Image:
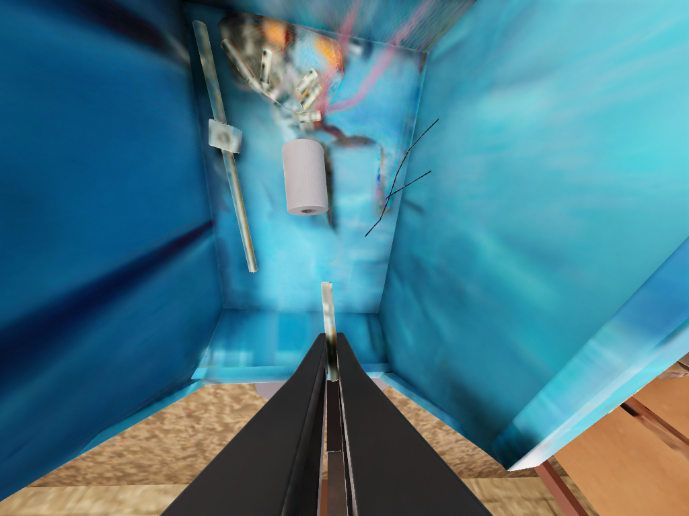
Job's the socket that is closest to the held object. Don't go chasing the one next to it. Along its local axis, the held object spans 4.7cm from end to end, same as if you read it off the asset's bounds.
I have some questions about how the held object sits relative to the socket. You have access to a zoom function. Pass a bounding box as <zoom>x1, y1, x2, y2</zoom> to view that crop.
<zoom>220, 200, 400, 380</zoom>
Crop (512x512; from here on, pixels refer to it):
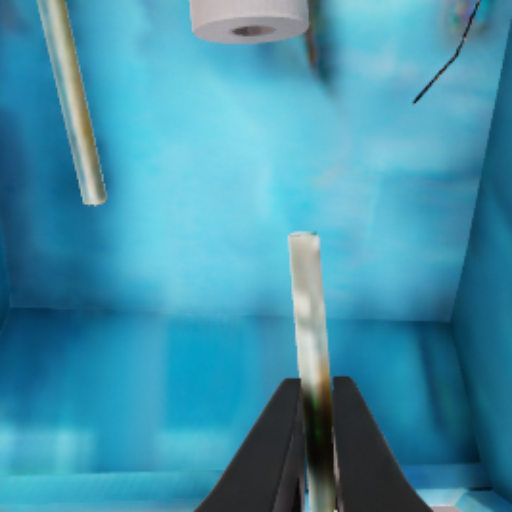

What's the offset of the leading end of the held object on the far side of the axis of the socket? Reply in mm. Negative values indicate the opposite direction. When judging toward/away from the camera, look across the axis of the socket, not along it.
+5

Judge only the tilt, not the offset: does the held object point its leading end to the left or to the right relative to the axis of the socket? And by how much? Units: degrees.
0°

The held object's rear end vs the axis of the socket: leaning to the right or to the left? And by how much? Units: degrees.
0°

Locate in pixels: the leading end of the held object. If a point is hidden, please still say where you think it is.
(303, 232)

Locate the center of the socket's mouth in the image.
(251, 31)

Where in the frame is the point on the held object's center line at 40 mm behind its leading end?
(322, 466)

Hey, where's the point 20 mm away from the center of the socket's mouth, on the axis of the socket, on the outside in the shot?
(262, 154)

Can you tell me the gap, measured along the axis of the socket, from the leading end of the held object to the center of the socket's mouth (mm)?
34 mm

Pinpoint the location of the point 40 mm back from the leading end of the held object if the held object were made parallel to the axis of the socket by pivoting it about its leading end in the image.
(323, 466)

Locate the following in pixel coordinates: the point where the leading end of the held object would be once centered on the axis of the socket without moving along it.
(270, 239)

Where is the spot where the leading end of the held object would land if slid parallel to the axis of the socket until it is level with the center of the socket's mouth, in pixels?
(285, 36)
